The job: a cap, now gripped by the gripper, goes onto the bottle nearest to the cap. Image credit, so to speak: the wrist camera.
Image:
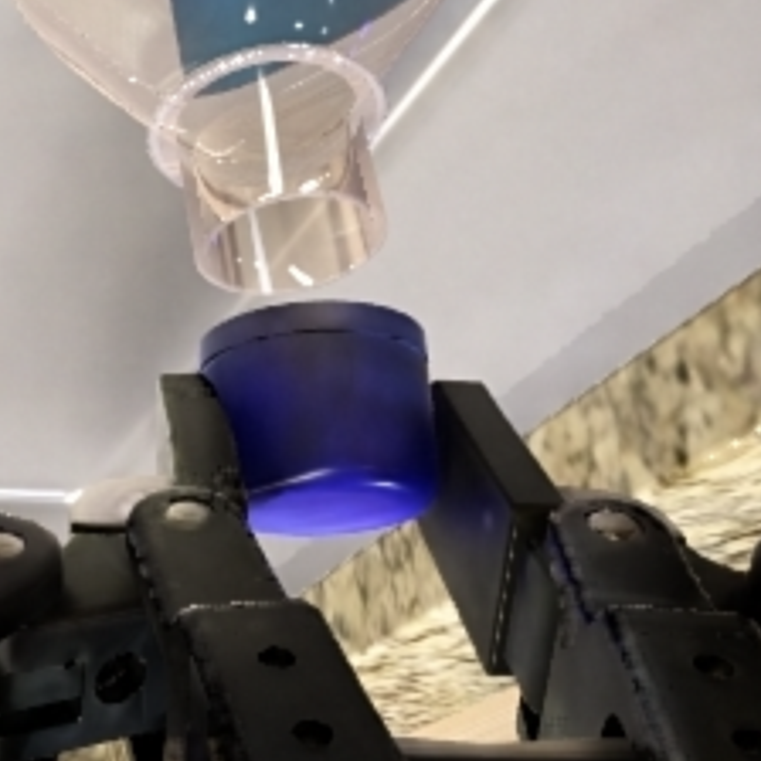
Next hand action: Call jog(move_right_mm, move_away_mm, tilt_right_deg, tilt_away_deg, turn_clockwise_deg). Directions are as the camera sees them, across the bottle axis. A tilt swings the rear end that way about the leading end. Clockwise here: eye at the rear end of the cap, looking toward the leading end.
jog(0.3, -12.9, 7, -5, 0)

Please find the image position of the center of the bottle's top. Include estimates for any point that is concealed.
(291, 245)

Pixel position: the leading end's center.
(309, 344)

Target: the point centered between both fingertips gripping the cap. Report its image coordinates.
(309, 441)

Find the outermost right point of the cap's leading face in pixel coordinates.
(425, 334)

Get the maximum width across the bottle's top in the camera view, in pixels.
194 px

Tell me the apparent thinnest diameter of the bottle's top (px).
101 px

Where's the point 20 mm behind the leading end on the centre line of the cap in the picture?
(320, 488)

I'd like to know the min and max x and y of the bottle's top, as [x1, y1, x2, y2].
[195, 188, 386, 295]

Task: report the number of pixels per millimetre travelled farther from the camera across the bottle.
4.0

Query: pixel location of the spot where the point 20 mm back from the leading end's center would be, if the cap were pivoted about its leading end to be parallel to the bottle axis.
(337, 482)

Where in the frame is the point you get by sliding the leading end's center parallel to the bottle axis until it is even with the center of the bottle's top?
(299, 293)
